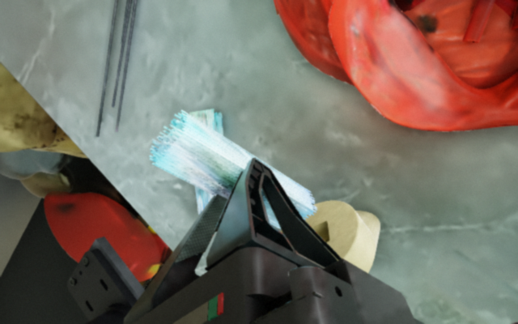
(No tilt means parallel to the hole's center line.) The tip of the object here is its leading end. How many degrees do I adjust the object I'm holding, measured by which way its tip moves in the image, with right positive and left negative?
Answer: -15°

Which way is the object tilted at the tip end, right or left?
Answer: Right

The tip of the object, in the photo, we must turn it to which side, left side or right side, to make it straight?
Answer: left

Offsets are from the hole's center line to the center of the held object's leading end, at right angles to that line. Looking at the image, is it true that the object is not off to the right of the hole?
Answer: No

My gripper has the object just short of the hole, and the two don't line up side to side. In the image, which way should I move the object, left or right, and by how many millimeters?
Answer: Left, 5.7 mm

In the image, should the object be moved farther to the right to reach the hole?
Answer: No

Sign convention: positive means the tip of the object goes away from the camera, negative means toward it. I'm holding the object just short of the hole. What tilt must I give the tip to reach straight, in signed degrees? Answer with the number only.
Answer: -12

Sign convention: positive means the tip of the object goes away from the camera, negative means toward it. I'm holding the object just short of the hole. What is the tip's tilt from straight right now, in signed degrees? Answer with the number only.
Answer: 12
